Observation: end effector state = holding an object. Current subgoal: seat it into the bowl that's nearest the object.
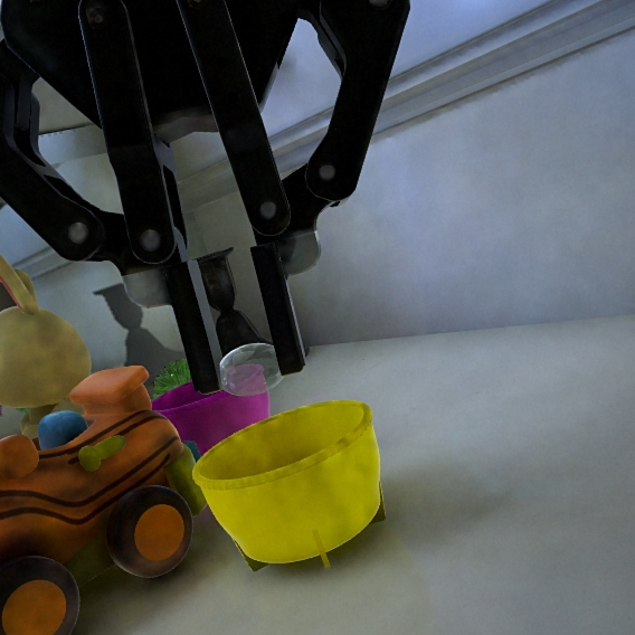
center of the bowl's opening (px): (281, 437)
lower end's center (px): (254, 375)
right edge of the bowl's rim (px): (361, 407)
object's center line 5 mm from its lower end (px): (249, 362)
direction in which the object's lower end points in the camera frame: [0.18, 0.78, 0.60]
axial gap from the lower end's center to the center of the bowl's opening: 23.0 mm
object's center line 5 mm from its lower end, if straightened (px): (248, 360)
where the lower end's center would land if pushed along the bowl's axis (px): (279, 445)
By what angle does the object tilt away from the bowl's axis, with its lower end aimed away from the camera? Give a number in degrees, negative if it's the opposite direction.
26
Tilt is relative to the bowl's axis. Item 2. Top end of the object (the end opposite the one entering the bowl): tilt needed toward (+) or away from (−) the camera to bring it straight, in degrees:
-26°
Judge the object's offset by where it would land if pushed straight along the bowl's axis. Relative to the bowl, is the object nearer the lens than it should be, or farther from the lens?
Nearer
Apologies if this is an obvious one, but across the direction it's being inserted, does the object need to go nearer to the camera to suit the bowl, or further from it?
further
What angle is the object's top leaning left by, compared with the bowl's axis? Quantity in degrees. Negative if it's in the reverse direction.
-1
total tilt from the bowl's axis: 27 degrees
